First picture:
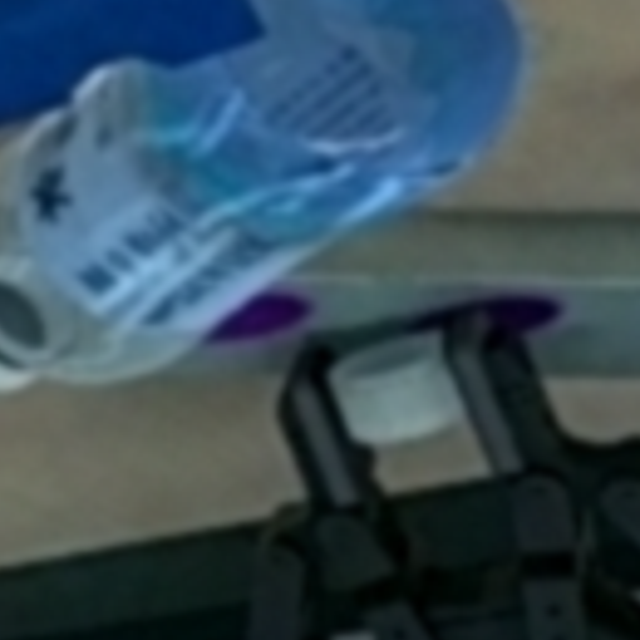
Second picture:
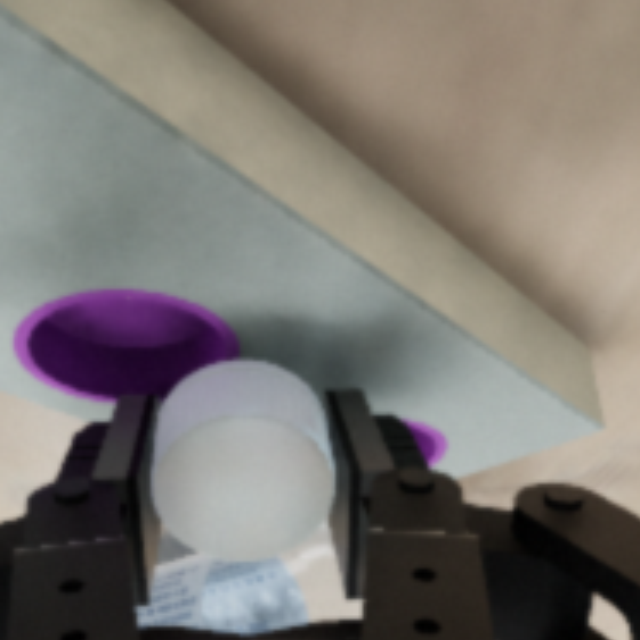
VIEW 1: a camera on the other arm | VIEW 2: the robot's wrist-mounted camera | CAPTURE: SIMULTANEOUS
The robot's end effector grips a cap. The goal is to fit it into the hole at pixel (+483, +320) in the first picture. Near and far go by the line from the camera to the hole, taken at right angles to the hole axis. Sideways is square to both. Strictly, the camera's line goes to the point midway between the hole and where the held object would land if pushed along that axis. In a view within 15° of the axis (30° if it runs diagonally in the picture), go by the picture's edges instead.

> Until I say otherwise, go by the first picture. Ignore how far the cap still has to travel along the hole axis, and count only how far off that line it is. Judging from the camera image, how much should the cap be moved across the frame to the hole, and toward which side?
21.4 mm toward the right
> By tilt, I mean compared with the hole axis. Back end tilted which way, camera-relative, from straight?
Away from the camera.
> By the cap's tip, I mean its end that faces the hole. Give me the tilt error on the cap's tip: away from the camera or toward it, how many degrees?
Toward the camera, 33.6°
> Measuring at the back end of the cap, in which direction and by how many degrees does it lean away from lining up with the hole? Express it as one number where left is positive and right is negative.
-8.3°
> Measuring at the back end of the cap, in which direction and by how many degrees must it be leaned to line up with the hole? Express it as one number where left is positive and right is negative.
+8.3°
